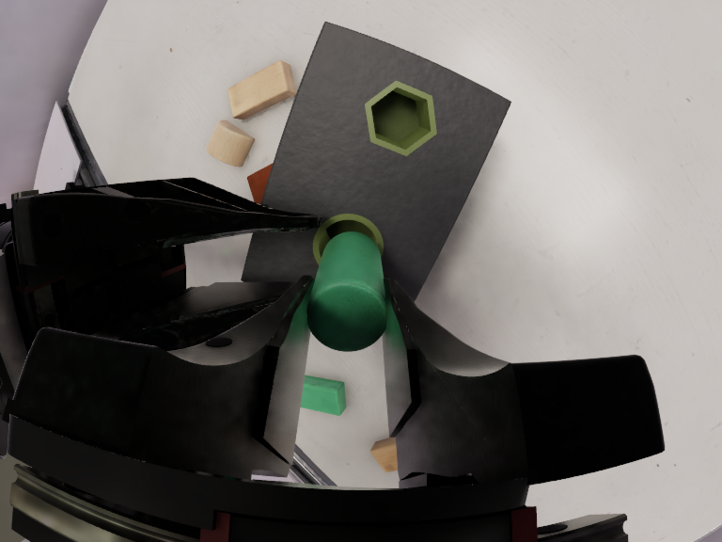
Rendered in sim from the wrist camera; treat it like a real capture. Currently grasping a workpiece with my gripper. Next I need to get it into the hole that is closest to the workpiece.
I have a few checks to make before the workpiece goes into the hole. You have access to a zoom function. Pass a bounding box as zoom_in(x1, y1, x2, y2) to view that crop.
zoom_in(240, 180, 420, 360)
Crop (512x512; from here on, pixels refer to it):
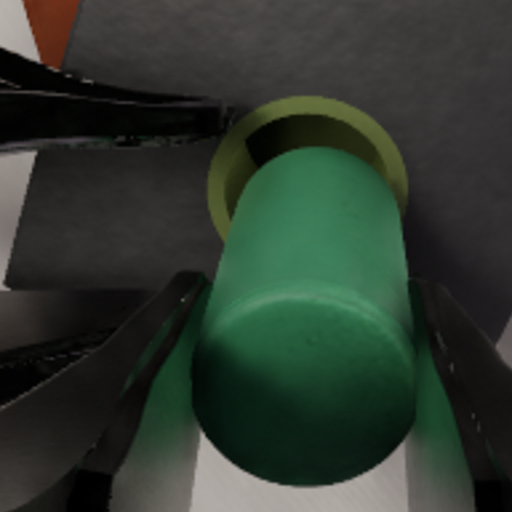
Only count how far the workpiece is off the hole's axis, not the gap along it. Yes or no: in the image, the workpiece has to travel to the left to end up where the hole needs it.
Yes
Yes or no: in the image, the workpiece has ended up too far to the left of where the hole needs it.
No
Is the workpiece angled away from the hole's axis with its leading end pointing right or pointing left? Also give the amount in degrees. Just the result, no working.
0°
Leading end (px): (317, 224)
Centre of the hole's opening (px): (307, 193)
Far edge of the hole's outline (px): (301, 268)
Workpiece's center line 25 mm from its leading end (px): (313, 279)
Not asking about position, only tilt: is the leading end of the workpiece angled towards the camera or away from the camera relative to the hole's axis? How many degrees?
4° away
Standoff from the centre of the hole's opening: 5.4 mm
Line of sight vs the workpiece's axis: 21°
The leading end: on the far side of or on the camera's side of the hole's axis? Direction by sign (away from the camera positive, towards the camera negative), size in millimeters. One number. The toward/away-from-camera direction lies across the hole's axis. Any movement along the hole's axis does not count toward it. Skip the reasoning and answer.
3.7
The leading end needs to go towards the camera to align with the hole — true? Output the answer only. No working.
Yes
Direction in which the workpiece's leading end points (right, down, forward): [0.00, -0.38, 0.92]
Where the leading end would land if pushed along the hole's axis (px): (317, 212)
